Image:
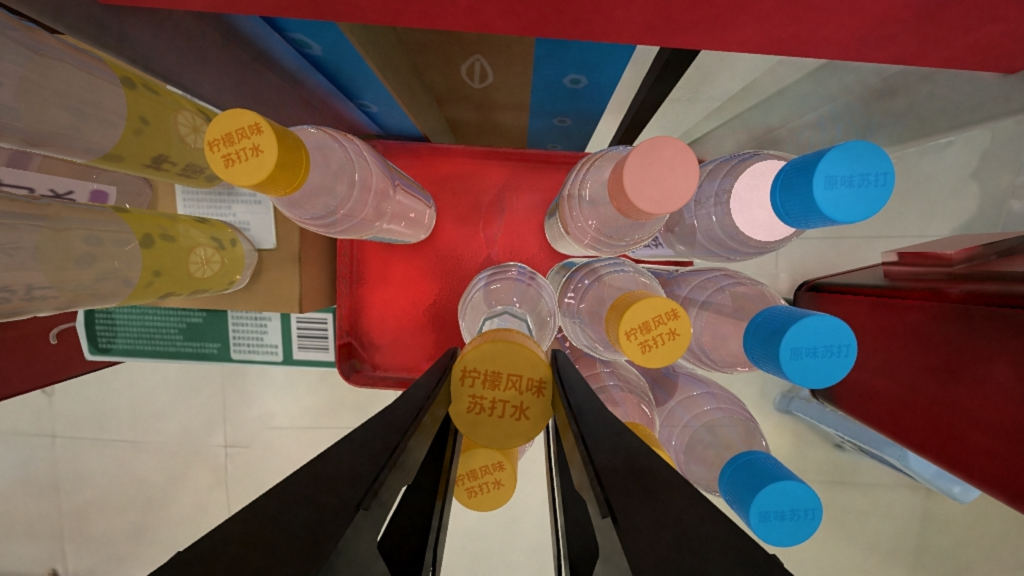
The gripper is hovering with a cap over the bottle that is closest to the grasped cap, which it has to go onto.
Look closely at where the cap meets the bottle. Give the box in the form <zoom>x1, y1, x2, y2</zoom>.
<zoom>420, 260, 580, 420</zoom>
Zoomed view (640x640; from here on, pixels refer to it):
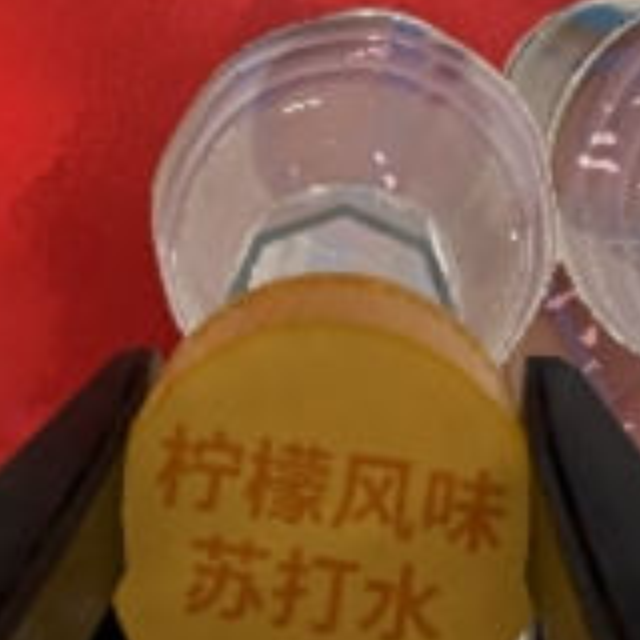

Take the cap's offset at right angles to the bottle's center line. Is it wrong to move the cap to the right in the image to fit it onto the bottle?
Yes

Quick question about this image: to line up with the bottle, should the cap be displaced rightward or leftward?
It should be displaced leftward.

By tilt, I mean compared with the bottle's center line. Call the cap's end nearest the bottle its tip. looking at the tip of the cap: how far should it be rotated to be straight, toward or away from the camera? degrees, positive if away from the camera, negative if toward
-5°

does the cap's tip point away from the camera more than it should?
yes

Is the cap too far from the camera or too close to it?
Too far from the camera, by 3.5 mm.
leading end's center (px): (331, 462)
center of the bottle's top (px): (340, 325)
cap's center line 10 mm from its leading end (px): (327, 501)
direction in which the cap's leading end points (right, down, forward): [0.00, -0.01, 1.00]
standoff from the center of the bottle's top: 29.0 mm
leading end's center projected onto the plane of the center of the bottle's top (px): (344, 358)
